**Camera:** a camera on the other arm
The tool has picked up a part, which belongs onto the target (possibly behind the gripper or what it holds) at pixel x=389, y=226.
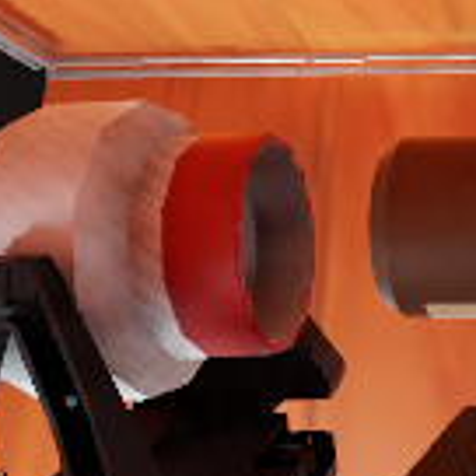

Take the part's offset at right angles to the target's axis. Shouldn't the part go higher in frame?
Yes

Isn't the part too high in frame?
No

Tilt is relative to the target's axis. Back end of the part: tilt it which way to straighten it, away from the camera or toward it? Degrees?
Away from the camera, 2.4°

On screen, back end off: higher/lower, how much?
Lower, 2.5°
